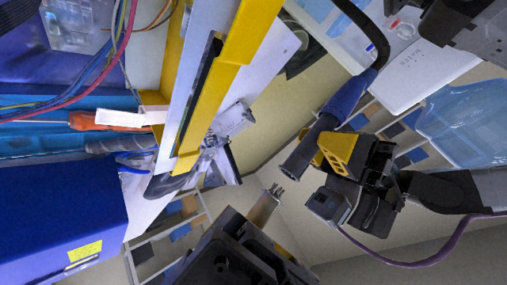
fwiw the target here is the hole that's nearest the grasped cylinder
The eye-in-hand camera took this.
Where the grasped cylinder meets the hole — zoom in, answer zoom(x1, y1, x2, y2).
zoom(240, 120, 340, 220)
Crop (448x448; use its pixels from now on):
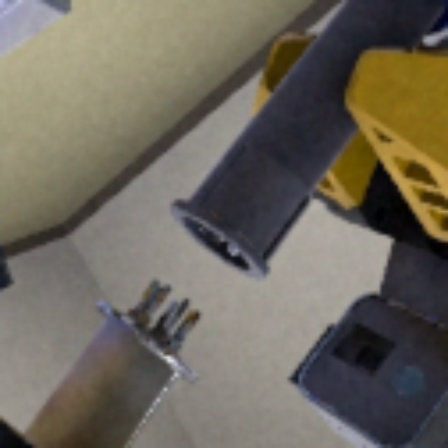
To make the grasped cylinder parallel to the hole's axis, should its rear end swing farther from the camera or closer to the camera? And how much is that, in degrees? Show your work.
If it were straight, the grasped cylinder would be seen about 84° from end-on
It's seen about 81° from end-on
Its rear end leans 84 - 81 = 3° closer to the camera, so its leading end points farther from the camera
So: 3 degrees farther
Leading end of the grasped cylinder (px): [178, 296]
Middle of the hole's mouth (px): [215, 243]
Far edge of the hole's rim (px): [210, 249]
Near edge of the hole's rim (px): [220, 236]
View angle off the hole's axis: 79 degrees
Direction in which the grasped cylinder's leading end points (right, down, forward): [0.62, -0.74, 0.27]
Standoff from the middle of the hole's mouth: 18.2 mm
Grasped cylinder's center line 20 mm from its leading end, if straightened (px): [126, 364]
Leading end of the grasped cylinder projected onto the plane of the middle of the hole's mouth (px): [223, 237]
